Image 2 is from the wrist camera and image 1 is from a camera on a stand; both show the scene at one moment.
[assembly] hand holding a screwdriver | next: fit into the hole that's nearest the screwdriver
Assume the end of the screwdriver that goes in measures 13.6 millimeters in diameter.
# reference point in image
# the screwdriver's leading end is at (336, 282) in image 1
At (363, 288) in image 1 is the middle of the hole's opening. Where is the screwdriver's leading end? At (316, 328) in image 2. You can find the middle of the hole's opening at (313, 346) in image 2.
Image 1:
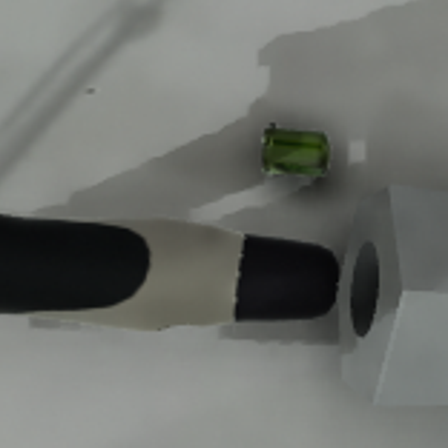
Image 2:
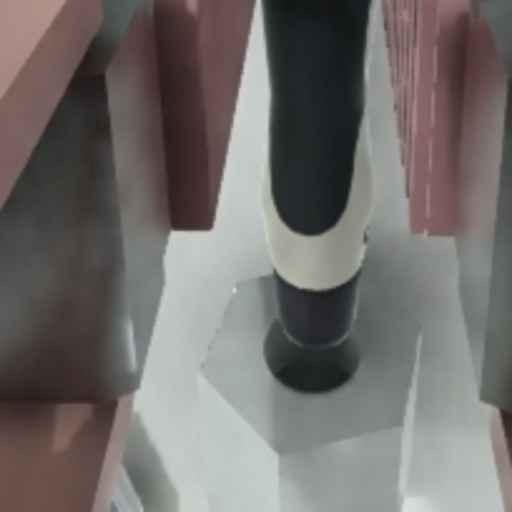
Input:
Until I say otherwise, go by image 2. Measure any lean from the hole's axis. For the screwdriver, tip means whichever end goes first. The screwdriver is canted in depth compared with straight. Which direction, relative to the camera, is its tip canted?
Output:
Toward the camera
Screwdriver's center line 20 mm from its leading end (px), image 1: (204, 275)
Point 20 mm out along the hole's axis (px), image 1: (237, 279)
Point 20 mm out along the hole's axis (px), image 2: (313, 255)
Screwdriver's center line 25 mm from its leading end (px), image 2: (317, 200)
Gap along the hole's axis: 5 mm
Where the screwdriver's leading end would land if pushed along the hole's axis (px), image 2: (316, 349)
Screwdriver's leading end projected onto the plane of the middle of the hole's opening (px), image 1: (364, 284)
